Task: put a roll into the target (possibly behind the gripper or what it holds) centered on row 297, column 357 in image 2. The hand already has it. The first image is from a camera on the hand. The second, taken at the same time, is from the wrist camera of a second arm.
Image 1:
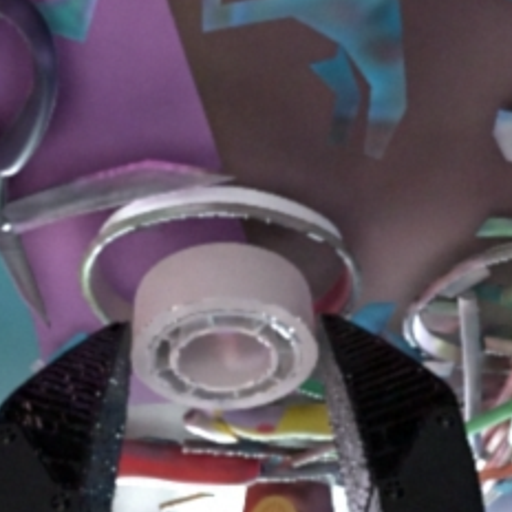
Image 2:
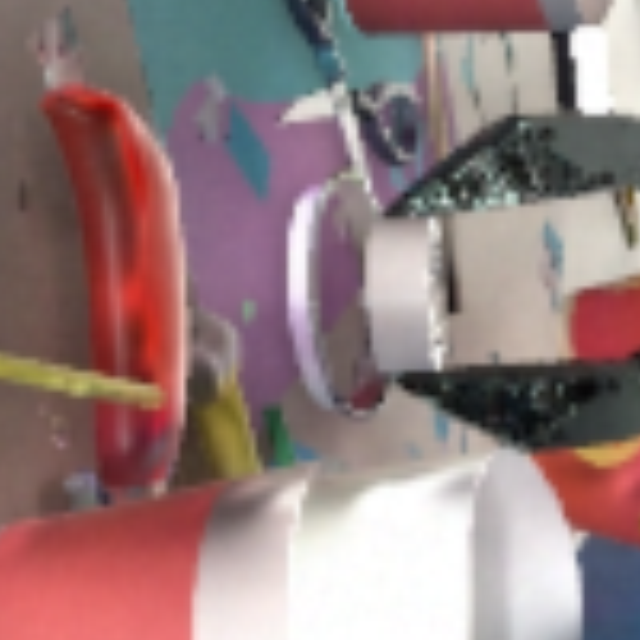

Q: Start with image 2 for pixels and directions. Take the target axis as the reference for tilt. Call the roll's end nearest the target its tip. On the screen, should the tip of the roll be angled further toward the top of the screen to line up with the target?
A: No
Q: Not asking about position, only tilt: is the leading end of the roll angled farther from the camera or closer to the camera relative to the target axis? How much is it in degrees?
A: 11 degrees closer
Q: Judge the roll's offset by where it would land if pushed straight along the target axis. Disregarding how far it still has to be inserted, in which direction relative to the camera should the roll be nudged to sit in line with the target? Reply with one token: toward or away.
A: toward
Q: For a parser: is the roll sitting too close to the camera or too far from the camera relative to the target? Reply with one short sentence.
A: It is too far from the camera.
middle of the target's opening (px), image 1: (219, 296)
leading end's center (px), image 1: (223, 305)
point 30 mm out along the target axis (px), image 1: (216, 386)
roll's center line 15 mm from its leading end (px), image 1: (224, 345)
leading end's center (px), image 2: (376, 297)
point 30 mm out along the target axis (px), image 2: (441, 289)
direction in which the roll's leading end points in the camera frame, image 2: [-0.97, 0.02, 0.25]
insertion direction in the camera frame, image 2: [-0.90, 0.02, 0.43]
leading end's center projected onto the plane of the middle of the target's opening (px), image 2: (361, 298)
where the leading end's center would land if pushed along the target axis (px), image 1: (223, 289)
